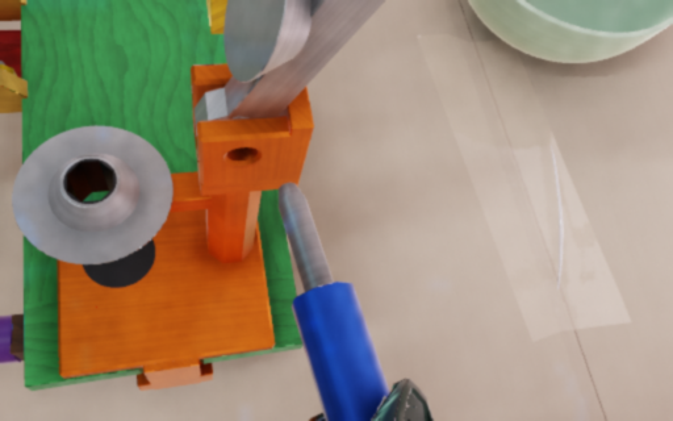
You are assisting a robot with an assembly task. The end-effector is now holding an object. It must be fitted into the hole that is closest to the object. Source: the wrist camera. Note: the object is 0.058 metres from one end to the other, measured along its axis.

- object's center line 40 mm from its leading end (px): (346, 371)
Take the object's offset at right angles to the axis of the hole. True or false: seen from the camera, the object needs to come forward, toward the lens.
True
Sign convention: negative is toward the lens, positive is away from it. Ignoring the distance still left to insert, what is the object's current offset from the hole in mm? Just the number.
1.2
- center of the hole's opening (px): (242, 156)
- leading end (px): (286, 186)
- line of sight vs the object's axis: 65°
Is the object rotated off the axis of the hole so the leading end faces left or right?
left
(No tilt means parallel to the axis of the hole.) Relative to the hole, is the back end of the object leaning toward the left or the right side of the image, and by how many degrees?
Toward the right side, 7 degrees
